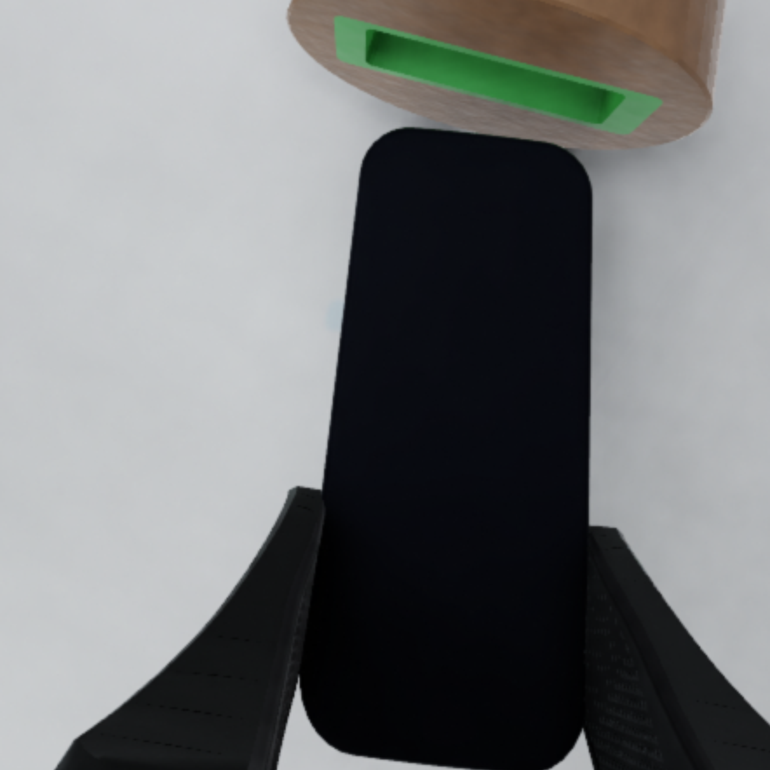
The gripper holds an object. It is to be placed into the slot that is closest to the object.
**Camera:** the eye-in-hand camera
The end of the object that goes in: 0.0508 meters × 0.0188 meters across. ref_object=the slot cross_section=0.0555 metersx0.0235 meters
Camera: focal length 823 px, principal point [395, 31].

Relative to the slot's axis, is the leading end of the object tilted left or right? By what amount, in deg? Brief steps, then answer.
Leading end at [475, 141]
50 mm back along its center line: [458, 378]
If it were straight, that would be at [420, 370]
The difference has a component of 38.8 px right
At about 4.92 px/mm, that's 38.8 / 4.92 = 7.9 mm
Its back end leans asin(7.9 / 50) = 9° that way, so its leading end points left
Answer: left, 9°
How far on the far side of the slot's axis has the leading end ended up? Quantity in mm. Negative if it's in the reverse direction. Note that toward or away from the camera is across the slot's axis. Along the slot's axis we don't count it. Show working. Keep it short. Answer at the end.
Leading end at [475, 141], slot at [488, 78]
Gap along the axis ≈ 10.7 mm
Pushed straight in, it lands at [485, 97]
Its miss has a component of 19.1 px away from the camera
Scale that way ≈ 1.41 px/mm
Offset = 19.1 / 1.41 = 13.5 mm
Answer: +13.5
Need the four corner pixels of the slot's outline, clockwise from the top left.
[364, 27], [629, 95], [600, 125], [365, 63]
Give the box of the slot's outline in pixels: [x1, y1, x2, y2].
[364, 27, 629, 125]
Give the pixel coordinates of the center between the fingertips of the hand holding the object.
[446, 556]
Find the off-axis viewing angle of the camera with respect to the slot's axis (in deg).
71°
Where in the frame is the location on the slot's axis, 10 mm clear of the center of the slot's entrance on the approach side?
[477, 121]
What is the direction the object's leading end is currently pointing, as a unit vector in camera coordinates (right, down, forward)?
[0.10, -0.92, 0.38]
